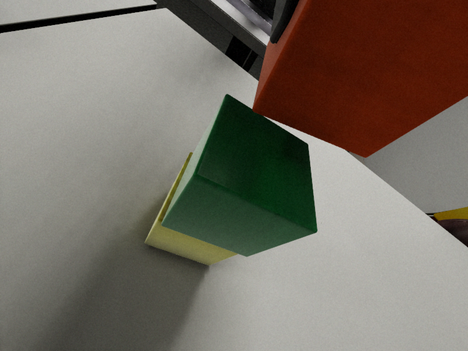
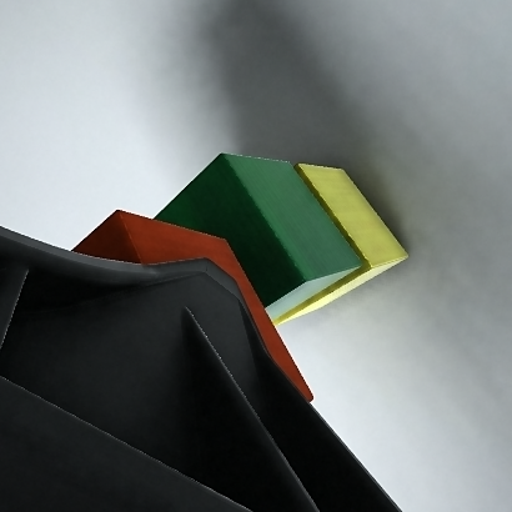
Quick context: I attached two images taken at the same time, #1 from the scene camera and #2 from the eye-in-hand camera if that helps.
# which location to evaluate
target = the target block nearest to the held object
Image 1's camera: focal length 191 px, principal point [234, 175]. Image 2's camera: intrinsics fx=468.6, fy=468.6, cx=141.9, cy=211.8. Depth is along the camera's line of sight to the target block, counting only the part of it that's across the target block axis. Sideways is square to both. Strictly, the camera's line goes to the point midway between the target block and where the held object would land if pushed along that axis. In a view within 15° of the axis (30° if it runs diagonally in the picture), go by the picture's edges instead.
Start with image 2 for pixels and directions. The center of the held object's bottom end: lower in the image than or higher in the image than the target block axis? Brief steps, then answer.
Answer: Leading end at [201, 352], target block at [207, 254]
Gap along the axis ≈ 17.9 mm
Pushed straight on, it lands at [233, 339]
Its miss has a component of 88.8 px toward the bottom of the picture
Scale that way ≈ 3.04 px/mm
Offset = 88.8 / 3.04 = 29.2 mm
=> Lower
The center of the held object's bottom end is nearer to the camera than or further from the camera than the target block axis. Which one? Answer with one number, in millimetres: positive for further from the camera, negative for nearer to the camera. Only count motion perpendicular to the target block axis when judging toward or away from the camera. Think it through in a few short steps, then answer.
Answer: Image 2: leading end at [201, 352], target block at [207, 254]
Image 1: leading end at [310, 96], target block at [267, 154]
Let g be the gap along the axis, d the offset away from image 2's camera, and s the offset downward in image 2
s ≈ 29.2 mm
In image 2 it looks 6.5 mm out along the axis: 0.58 g + 0.8 d - 0.12 s = 6.5
In image 1 it looks 31.1 mm out along the axis: 0.82 g + 0.1 d + 0.57 s = 31.1
Solving: g = 17.7 mm, d = -0.3 mm
=> -0.3
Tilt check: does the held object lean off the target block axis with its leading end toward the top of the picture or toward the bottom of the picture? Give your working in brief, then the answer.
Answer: Leading end at [201, 352]
10 mm back along its center line: [182, 353]
If it were straight, that would be at [180, 360]
The difference has a component of 6.1 px toward the top of the picture
At about 3.65 px/mm, that's 6.1 / 3.65 = 1.7 mm
Its rear end leans asin(1.7 / 10) = 10° that way, so its leading end points toward the bottom of the picture
=> Down
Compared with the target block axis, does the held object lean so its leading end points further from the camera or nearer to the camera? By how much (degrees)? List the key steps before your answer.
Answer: If it were straight, the held object would be seen about 40° from end-on
It's seen about 32° from end-on
Its rear end leans 40 - 32 = 8° nearer to the camera, so its leading end points further from the camera
=> Further, 8 deg
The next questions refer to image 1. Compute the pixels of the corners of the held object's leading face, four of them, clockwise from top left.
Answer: [266, 46], [350, 86], [365, 159], [250, 112]
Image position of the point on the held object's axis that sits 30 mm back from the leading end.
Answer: [371, 20]
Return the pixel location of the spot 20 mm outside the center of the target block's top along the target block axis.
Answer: [303, 120]
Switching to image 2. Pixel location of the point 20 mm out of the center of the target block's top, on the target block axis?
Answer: [170, 259]
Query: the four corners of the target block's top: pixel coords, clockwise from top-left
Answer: [134, 234], [220, 150], [307, 281], [195, 353]
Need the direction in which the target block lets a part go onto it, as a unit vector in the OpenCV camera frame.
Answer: [0.69, -0.02, 0.73]
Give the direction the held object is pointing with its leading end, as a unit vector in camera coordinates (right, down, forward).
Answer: [0.63, 0.18, 0.76]
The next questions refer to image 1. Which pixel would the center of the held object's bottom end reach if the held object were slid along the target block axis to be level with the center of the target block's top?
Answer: [284, 124]
